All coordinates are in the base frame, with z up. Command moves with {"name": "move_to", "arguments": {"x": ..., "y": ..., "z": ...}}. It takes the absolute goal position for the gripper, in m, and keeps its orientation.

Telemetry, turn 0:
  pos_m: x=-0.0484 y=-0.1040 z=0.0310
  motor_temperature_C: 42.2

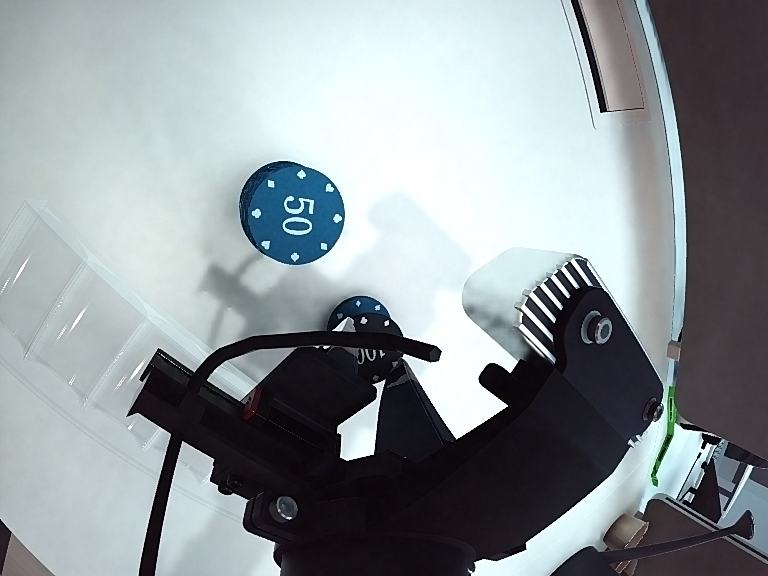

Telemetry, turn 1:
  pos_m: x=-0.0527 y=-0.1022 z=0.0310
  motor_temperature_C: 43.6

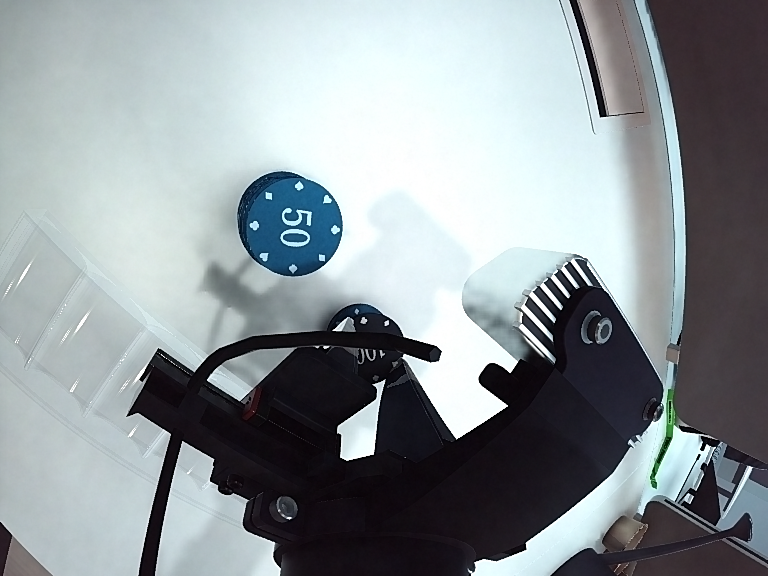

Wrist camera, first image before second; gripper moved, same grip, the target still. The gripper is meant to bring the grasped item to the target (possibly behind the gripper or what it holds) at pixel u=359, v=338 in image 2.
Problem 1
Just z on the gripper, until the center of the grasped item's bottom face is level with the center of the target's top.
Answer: {"name": "move_to", "arguments": {"x": -0.0527, "y": -0.1022, "z": 0.0080}}

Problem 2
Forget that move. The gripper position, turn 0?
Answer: x=-0.0484 y=-0.1040 z=0.0310

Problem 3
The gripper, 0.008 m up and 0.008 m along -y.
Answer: {"name": "move_to", "arguments": {"x": -0.0527, "y": -0.1102, "z": 0.0390}}
